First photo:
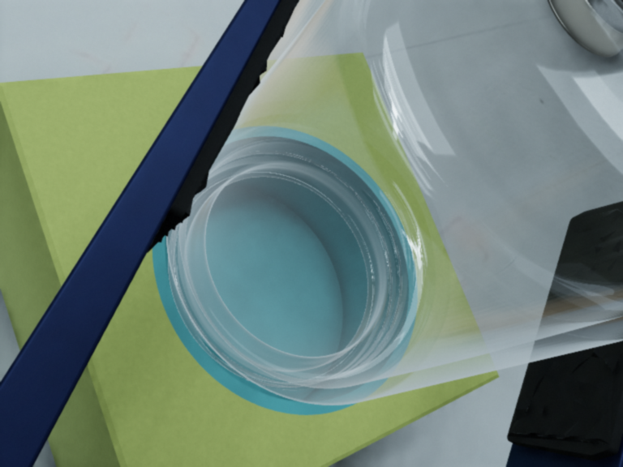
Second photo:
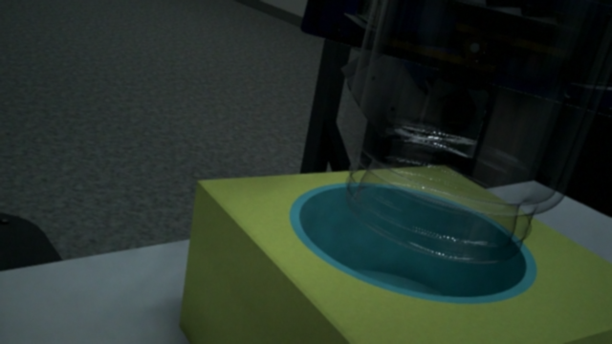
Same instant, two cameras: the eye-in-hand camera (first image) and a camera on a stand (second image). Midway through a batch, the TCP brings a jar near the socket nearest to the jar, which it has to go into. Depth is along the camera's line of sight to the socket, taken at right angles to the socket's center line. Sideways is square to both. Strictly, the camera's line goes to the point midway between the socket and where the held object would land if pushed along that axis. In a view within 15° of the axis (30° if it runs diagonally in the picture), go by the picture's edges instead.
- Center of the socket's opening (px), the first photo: (298, 261)
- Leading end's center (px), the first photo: (278, 272)
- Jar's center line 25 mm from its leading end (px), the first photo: (323, 242)
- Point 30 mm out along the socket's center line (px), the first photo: (358, 224)
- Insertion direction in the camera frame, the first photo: [-0.50, 0.33, 0.80]
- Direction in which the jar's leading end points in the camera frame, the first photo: [-0.46, 0.32, 0.83]
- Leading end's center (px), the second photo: (431, 220)
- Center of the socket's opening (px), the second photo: (411, 233)
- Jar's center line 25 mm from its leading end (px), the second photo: (452, 152)
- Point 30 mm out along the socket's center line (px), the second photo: (432, 150)
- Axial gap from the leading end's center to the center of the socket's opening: 3 mm
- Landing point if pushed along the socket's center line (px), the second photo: (428, 228)
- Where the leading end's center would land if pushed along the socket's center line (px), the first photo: (272, 275)
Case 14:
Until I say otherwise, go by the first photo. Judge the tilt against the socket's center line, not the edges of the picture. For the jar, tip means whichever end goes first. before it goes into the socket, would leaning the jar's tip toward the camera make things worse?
no
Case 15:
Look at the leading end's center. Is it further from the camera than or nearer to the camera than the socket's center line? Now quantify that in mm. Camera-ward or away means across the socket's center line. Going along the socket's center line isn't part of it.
9 mm nearer
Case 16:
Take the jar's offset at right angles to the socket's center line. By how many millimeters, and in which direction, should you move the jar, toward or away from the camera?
9 mm away from the camera
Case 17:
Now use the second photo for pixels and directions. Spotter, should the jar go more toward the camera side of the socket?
Yes
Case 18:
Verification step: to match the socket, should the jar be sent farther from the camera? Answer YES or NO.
NO
